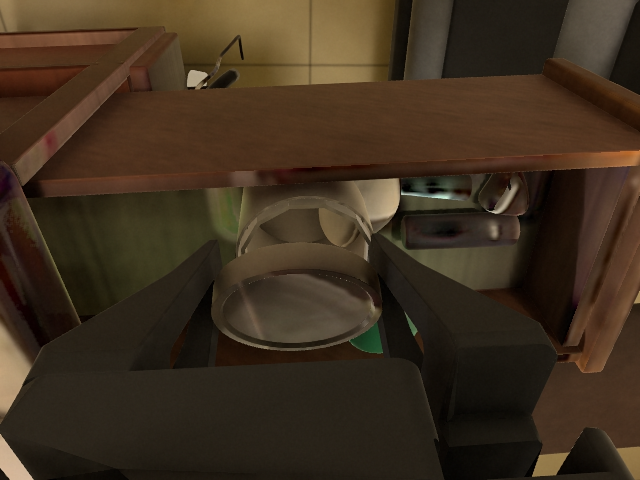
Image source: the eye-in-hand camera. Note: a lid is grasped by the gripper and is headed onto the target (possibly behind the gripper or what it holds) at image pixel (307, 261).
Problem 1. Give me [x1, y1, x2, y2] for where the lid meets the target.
[140, 100, 390, 350]
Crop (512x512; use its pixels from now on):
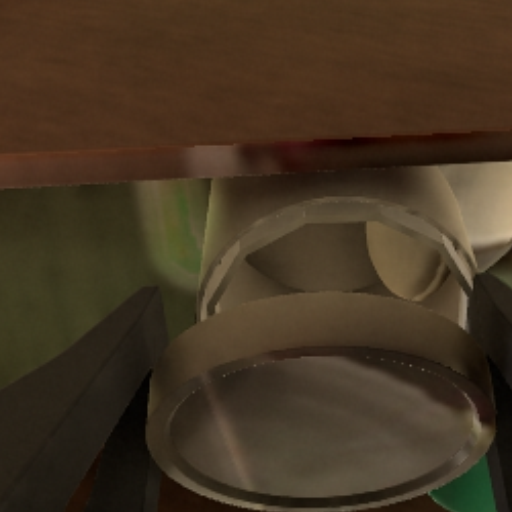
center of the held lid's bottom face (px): (321, 390)
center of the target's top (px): (342, 329)
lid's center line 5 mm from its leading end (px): (322, 418)
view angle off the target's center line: 36.7°
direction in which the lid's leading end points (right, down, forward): [-0.06, -0.80, 0.60]
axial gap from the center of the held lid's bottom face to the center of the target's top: 16 mm
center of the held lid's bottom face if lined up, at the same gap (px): (348, 390)
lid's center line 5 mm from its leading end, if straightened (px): (323, 412)
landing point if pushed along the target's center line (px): (318, 330)

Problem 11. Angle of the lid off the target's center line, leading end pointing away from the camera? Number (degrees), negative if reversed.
-19.0

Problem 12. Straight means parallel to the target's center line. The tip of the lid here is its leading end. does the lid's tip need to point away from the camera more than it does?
yes
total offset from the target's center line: 4 mm
